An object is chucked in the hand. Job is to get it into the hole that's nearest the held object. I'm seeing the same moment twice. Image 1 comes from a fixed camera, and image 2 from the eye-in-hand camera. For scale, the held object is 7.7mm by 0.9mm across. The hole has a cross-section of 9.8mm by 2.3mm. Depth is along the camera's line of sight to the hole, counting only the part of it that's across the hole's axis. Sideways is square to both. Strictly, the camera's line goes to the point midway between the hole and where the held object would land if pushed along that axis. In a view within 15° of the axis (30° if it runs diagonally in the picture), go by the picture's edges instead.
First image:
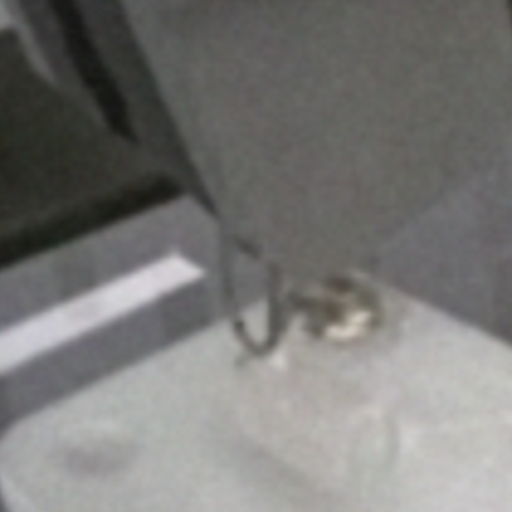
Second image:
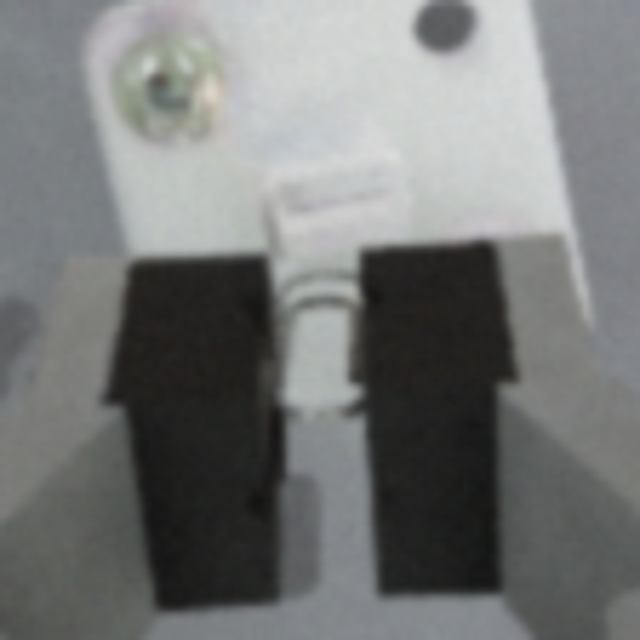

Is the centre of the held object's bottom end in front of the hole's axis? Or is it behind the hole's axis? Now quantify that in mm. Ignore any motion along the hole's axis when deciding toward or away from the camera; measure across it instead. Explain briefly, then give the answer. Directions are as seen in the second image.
The second image: leading end at (327, 274), hole at (336, 212)
The first image: leading end at (252, 353), hole at (314, 375)
Let g be the gap along the axis, d the offset away from the second image's camera, and s the offset to the right in the second image
s ≈ -0.5 mm
In the second image it looks 5.1 mm out along the axis: 0.29 g + 0.96 d + 0.01 s = 5.1
In the first image it looks 1.8 mm out along the axis: 0.83 g - 0.23 d - 0.51 s = 1.8
Solving: g = 3.1 mm, d = 4.4 mm
=> Behind, 4.4 mm

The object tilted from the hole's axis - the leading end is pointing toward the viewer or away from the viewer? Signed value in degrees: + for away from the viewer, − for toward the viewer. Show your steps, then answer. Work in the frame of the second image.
If it were straight, the object would be seen about 19° from end-on
It's seen about 15° from end-on
Its tail end leans 19 - 15 = 4° toward the viewer, so its leading end points away from the viewer
=> 4

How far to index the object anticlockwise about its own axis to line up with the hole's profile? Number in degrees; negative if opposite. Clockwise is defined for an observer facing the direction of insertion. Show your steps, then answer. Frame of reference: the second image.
Across its leading end, its midline runs from (293, 275) to (361, 272)
Matched to the hole, that would run from (293, 281) to (360, 267)
So it's rolled about 9° clockwise
=> 9
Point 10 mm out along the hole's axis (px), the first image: (304, 252)
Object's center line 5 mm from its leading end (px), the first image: (250, 289)
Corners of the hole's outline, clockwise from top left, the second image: (278, 211), (388, 188), (394, 214), (283, 236)
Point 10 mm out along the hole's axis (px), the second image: (334, 250)
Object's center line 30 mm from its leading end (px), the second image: (315, 393)
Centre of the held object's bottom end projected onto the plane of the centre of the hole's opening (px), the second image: (327, 262)
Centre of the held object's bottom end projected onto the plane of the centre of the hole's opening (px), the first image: (256, 390)
